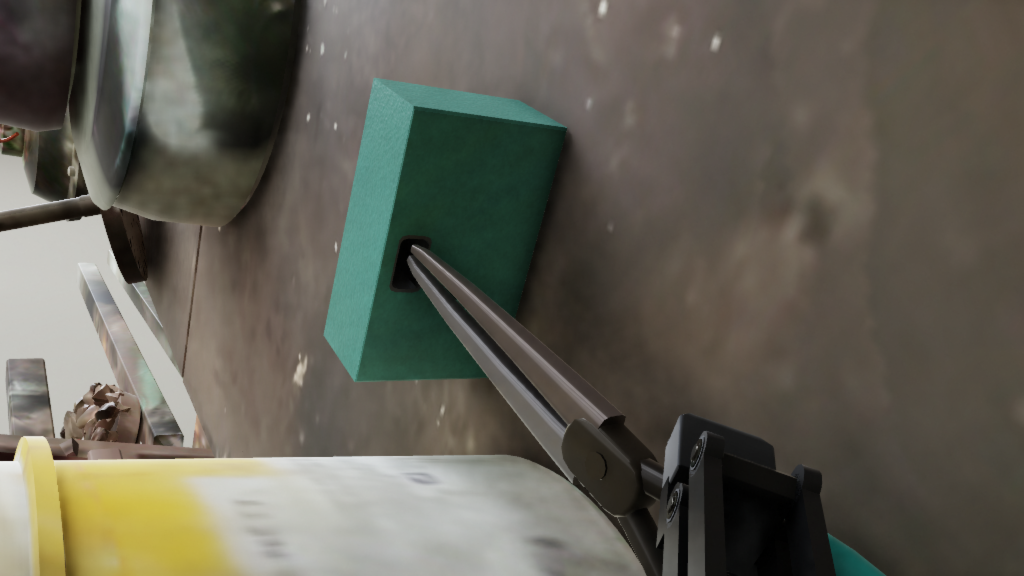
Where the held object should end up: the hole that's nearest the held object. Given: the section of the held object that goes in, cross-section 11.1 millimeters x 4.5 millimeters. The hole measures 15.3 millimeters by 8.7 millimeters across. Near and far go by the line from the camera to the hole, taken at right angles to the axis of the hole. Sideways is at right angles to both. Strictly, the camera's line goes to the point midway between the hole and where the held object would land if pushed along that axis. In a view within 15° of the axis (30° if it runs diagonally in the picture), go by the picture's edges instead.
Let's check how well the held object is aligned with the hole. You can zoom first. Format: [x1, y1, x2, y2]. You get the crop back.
[300, 140, 510, 350]
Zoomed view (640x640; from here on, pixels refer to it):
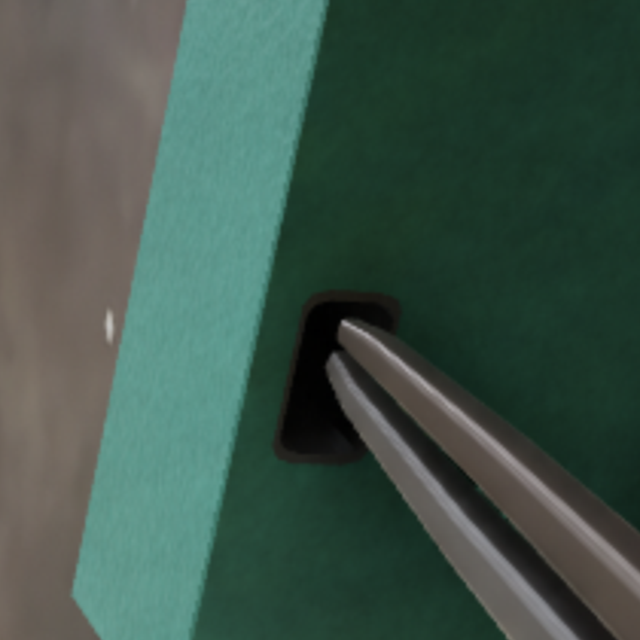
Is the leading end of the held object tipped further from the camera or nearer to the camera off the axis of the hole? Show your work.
Leading end at (342, 344)
30 mm back along its center line: (522, 533)
If it were straight, that would be at (485, 492)
The difference has a component of 60.8 px further from the camera
At about 9.64 px/mm, that's 60.8 / 9.64 = 6.3 mm
Its tail end leans asin(6.3 / 30) = 12° that way, so its leading end points nearer to the camera
=> Nearer
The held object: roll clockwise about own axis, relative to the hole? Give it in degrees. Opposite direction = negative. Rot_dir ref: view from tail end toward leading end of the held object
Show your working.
Across its leading end, its midline runs from (332, 374) to (352, 314)
Matched to the hole, that would run from (333, 374) to (351, 314)
So it's rolled about 2° clockwise
=> 2
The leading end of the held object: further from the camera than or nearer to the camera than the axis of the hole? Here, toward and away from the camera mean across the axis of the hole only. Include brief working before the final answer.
Leading end at (342, 344), hole at (336, 378)
Gap along the axis ≈ 4.7 mm
Pushed straight in, it lands at (322, 324)
Its miss has a component of 49.6 px nearer to the camera
Scale that way ≈ 9.24 px/mm
Offset = 49.6 / 9.24 = 5.4 mm
=> Nearer
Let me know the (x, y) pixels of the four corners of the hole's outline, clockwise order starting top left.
(310, 299), (397, 304), (362, 455), (276, 453)
